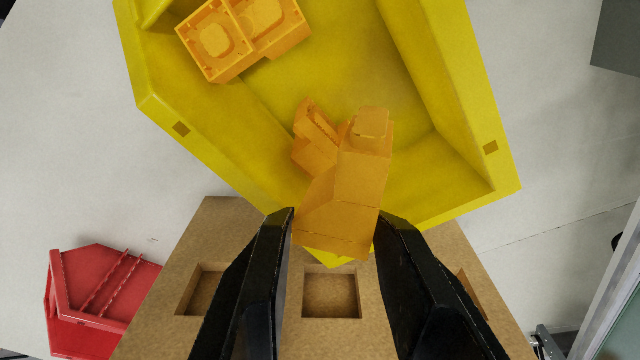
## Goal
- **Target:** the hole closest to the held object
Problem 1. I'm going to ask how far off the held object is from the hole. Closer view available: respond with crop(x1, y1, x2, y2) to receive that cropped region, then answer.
crop(200, 0, 560, 360)
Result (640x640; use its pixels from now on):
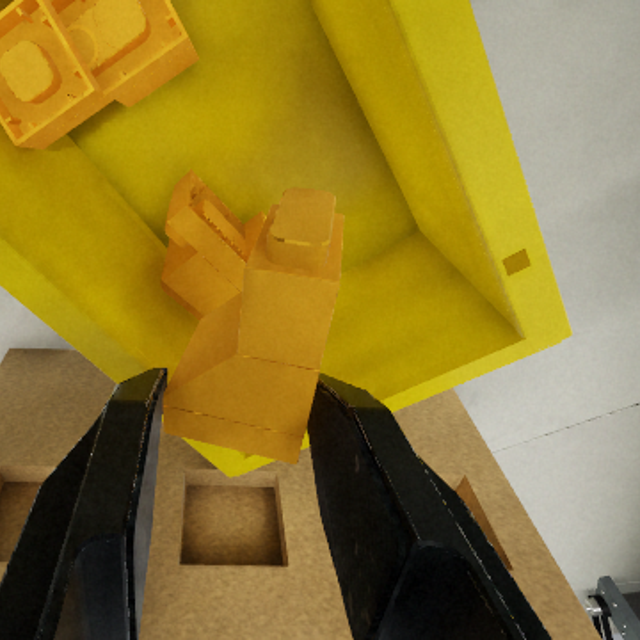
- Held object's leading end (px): [242, 400]
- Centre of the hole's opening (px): [231, 512]
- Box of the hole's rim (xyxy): [177, 468, 288, 566]
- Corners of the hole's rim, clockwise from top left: [184, 468], [277, 470], [288, 566], [177, 564]
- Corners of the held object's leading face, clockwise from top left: [200, 350], [309, 372], [297, 465], [163, 433]
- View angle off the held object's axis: 43.8°
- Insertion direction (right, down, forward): [-0.01, 0.80, 0.60]
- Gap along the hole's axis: 69 mm
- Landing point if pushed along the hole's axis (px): [231, 540]

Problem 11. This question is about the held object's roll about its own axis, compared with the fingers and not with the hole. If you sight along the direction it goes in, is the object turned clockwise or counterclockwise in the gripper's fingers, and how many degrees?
Clockwise, 15.8 degrees

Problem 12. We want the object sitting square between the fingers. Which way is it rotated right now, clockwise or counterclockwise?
Right now it's rotated clockwise, by 15.8°.

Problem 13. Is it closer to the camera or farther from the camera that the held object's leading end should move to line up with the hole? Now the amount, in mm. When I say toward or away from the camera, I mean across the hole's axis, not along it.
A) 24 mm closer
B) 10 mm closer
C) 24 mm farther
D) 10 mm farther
D

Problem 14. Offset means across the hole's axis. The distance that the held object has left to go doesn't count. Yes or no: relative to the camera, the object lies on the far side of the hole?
No

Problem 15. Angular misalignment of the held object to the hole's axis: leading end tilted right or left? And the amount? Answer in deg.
Left, 1.0°

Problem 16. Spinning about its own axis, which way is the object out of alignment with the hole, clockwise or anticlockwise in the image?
It's out clockwise.

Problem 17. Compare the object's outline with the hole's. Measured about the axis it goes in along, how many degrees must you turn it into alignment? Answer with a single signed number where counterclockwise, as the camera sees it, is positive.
+14.5 degrees
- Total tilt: 1.3°
